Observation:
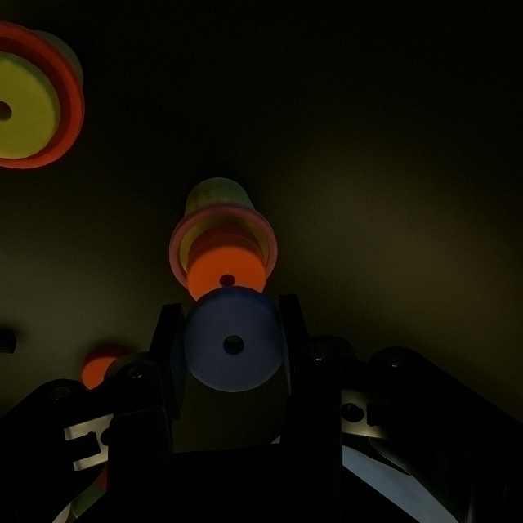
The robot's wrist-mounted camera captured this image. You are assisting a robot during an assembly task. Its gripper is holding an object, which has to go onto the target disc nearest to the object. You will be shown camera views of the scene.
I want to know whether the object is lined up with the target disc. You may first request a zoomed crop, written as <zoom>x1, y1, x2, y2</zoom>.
<zoom>130, 170, 380, 420</zoom>
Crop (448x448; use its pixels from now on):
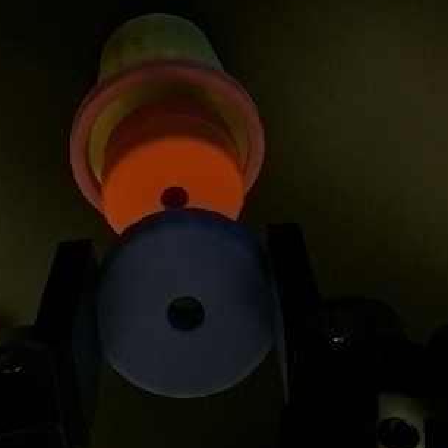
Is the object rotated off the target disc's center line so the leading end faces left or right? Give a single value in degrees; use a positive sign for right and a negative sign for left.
+4
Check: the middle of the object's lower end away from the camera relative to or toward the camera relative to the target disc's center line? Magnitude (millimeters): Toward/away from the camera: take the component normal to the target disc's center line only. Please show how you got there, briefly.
Leading end at (186, 292), target disc at (175, 198)
Gap along the axis ≈ 46.4 mm
Pushed straight on, it lands at (167, 170)
Its miss has a component of 29.4 px toward the camera
Scale that way ≈ 3.28 px/mm
Offset = 29.4 / 3.28 = 9.0 mm
Final answer: Toward, 9.0 mm
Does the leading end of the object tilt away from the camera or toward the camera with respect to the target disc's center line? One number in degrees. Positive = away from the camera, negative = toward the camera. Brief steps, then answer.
Leading end at (186, 292)
10 mm back along its center line: (185, 311)
If it were straight, that would be at (191, 325)
The difference has a component of 12.7 px toward the camera
At about 3.82 px/mm, that's 12.7 / 3.82 = 3.3 mm
Its back end leans asin(3.3 / 10) = 19° that way, so its leading end points away from the camera
Final answer: +19
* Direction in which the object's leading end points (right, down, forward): [-0.05, -0.23, 0.97]
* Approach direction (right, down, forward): [-0.15, -0.53, 0.83]
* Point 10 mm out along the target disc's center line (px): (178, 221)
